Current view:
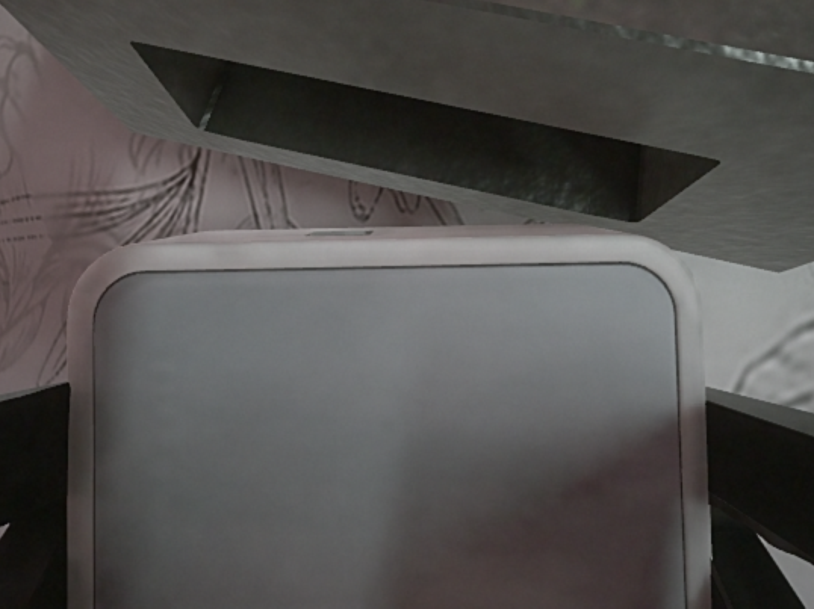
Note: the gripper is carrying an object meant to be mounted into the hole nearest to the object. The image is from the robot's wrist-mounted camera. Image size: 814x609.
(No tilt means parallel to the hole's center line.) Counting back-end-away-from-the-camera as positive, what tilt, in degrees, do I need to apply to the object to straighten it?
-20 degrees

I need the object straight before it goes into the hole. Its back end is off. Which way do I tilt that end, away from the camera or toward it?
Toward the camera.

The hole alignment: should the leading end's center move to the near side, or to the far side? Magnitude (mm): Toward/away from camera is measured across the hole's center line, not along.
near side, 1.6 mm

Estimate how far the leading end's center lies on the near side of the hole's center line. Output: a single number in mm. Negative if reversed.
-1.6

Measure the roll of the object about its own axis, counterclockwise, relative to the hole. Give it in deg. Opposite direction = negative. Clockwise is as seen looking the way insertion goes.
-1

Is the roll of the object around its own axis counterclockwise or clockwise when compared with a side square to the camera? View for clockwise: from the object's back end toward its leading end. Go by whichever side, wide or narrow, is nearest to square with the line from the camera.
counterclockwise

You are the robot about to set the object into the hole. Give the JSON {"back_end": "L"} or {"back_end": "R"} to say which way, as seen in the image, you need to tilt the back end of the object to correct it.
{"back_end": "L"}
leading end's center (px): (385, 231)
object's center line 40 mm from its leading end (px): (392, 560)
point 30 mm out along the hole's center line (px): (350, 383)
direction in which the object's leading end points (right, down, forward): [-0.02, -1.00, 0.04]
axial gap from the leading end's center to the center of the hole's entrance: 12.0 mm
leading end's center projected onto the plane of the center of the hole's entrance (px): (407, 147)
